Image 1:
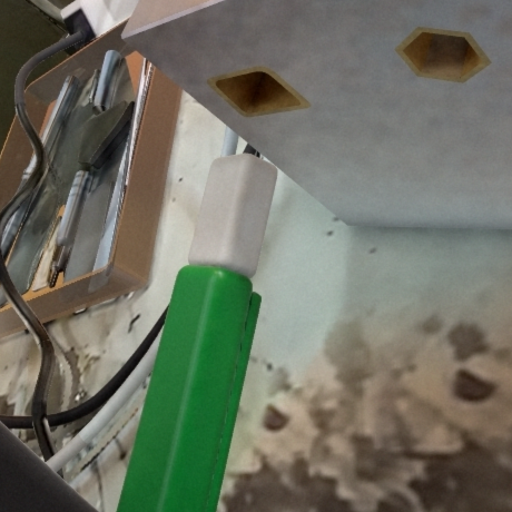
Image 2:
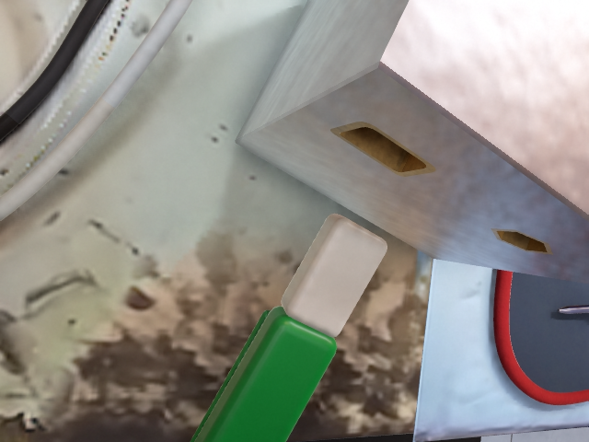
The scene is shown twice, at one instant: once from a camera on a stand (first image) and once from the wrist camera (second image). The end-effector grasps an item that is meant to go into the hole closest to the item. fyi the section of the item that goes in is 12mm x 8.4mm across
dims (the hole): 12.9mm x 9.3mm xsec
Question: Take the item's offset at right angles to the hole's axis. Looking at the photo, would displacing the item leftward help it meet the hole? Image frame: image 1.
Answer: Yes

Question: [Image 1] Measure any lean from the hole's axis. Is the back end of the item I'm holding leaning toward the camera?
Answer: No.

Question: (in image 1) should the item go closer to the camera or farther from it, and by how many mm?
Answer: farther from the camera, 1.3 mm

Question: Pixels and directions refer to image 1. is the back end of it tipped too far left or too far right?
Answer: right
